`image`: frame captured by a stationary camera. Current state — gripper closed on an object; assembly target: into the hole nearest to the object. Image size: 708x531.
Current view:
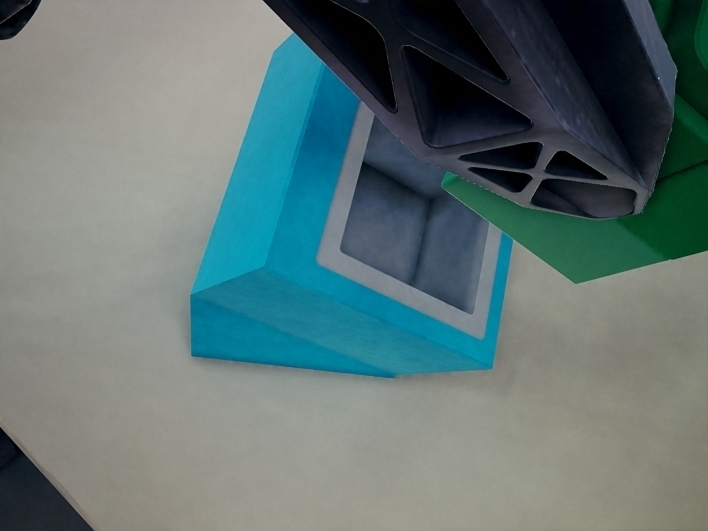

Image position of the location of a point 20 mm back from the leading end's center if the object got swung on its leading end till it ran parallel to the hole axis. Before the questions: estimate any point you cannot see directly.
(637, 128)

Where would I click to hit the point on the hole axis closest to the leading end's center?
(545, 163)

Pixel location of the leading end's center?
(536, 167)

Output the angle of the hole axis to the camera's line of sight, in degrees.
43

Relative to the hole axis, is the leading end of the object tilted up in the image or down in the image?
down

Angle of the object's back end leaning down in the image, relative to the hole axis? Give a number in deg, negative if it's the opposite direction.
-5

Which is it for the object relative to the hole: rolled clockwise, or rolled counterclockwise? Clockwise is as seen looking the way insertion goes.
clockwise

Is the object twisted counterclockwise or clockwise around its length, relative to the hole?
clockwise

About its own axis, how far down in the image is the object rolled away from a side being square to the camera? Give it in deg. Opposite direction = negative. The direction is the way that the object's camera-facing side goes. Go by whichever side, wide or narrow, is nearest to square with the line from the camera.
34

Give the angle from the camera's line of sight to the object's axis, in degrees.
48

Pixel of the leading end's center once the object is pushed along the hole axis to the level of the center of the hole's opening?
(418, 211)

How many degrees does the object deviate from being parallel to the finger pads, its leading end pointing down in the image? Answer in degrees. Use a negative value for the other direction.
-1

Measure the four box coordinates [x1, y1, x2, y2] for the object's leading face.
[439, 51, 616, 286]

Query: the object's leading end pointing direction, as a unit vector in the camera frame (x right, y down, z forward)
[-0.45, 0.22, 0.86]

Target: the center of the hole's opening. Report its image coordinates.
(426, 208)

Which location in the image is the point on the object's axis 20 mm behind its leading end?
(627, 121)

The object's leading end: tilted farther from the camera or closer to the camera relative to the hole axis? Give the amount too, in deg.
5 deg farther

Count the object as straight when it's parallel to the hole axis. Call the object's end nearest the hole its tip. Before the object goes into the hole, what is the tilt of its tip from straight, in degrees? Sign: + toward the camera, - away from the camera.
-5°

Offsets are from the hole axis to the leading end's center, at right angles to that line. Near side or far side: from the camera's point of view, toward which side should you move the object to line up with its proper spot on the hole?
Far side

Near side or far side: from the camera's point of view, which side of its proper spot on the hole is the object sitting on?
Near side
